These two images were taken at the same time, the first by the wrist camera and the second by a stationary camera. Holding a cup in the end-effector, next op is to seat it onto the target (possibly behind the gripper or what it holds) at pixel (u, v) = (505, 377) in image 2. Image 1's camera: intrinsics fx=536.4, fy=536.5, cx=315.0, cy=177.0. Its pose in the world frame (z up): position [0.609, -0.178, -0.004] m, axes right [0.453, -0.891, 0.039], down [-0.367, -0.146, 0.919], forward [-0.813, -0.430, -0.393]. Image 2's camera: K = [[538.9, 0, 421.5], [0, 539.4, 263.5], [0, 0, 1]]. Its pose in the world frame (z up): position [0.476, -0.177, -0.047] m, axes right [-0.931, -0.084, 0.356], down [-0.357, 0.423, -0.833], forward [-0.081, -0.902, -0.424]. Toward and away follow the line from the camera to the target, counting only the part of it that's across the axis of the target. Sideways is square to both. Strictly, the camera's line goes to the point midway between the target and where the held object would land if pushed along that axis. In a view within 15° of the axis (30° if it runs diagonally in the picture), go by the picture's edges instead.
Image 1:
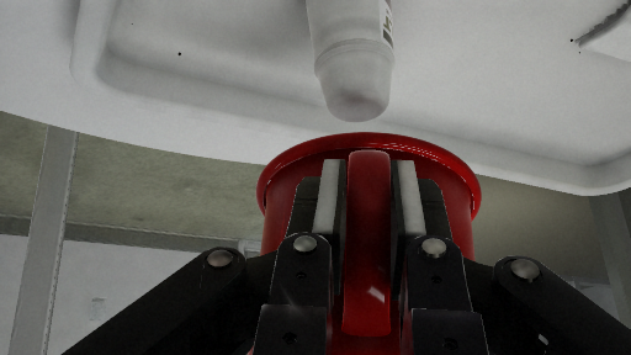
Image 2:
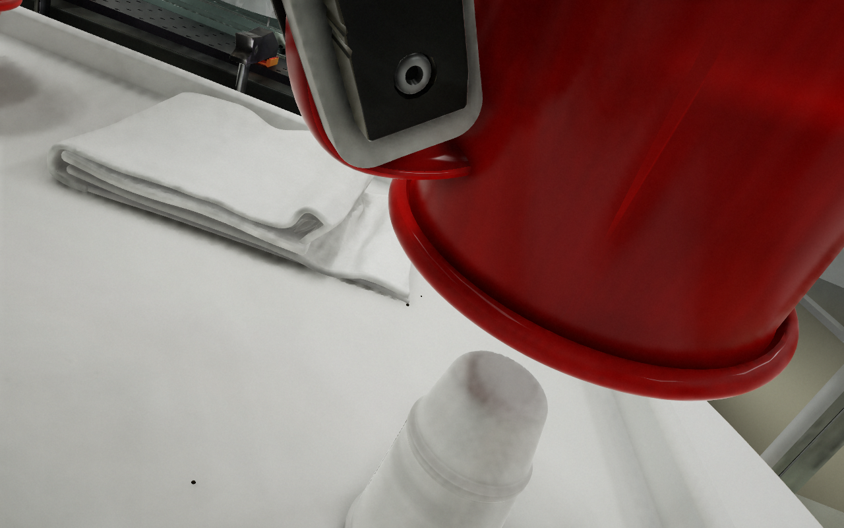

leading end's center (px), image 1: (366, 197)
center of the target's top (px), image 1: (358, 111)
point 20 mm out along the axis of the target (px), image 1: (361, 151)
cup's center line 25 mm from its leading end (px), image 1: (365, 251)
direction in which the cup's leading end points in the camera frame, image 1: [0.06, -0.83, 0.56]
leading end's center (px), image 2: (580, 244)
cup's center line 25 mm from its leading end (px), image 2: (628, 146)
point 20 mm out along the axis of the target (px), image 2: (539, 316)
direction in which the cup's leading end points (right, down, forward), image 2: [-0.22, 0.78, 0.58]
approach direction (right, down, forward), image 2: [-0.36, 0.83, 0.42]
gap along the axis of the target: 41 mm
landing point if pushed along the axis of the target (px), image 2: (505, 376)
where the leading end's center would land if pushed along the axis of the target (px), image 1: (359, 111)

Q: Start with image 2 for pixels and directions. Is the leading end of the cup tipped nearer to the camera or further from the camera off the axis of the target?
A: further

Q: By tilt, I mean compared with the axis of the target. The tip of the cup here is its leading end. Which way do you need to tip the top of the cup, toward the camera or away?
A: away

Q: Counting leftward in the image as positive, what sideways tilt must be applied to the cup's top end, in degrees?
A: -3.0°

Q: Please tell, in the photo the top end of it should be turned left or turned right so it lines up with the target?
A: right

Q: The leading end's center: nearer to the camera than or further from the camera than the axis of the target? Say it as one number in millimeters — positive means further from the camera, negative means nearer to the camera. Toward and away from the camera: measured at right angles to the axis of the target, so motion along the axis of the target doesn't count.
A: 0

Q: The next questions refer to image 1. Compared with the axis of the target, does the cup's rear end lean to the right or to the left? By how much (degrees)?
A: left, 4.6 degrees
